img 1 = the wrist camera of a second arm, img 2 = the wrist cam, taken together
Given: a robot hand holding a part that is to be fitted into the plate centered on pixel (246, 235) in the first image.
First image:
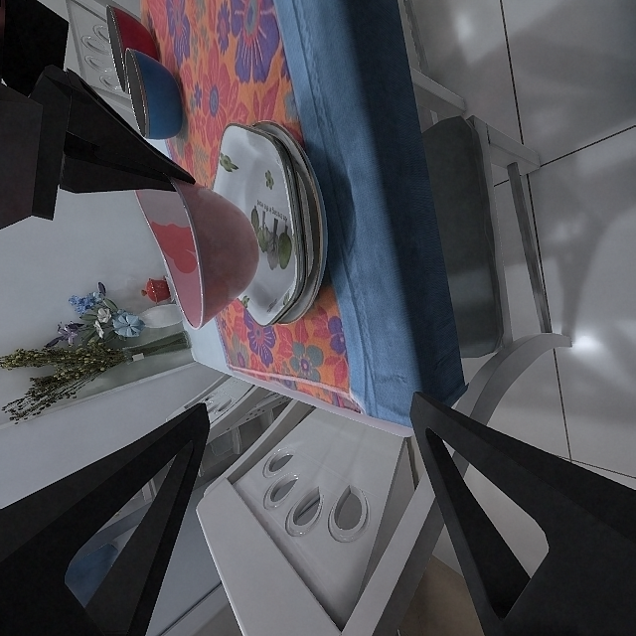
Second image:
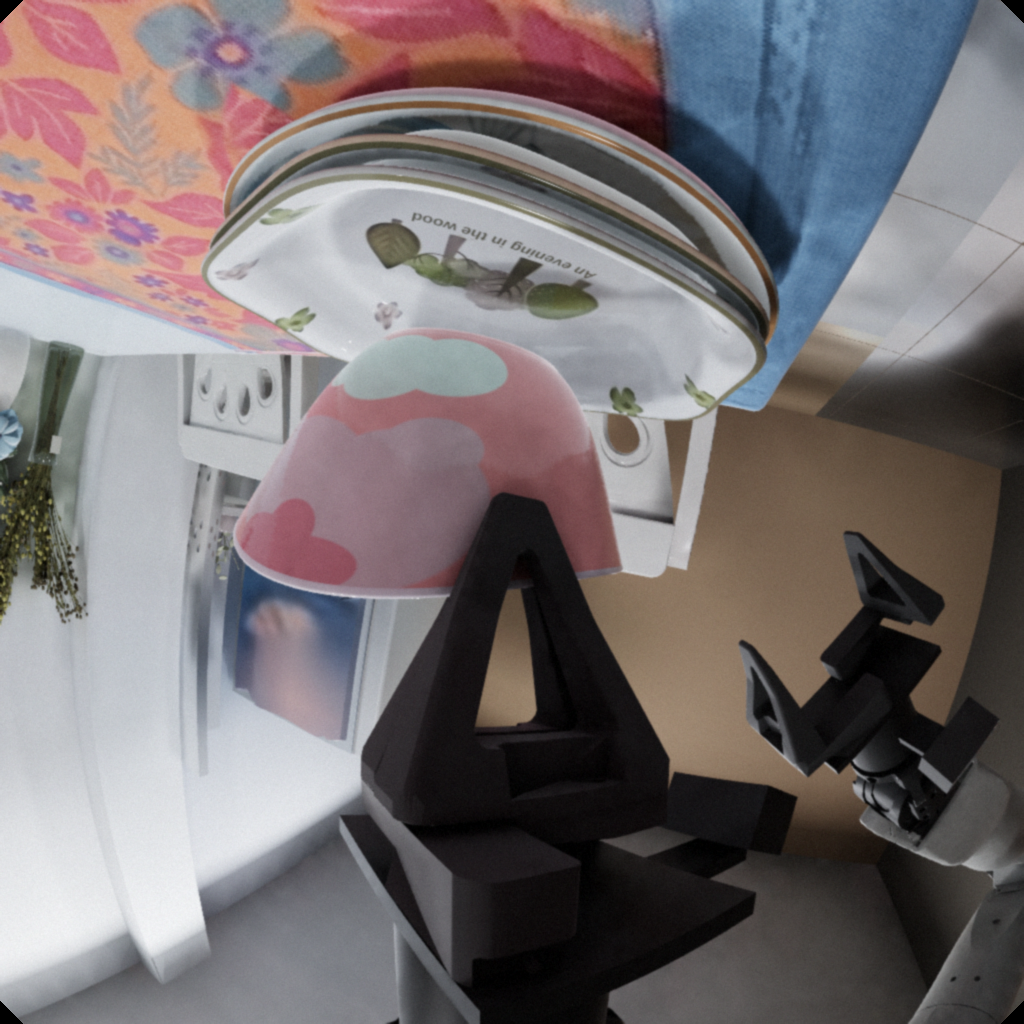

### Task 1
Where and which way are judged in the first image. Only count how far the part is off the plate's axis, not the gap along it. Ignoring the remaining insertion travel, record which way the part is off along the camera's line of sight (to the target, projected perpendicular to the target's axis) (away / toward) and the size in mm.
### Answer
Away, 2 mm
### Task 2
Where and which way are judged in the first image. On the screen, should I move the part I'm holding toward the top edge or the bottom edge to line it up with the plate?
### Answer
top
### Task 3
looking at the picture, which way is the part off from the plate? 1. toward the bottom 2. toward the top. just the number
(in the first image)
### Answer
1
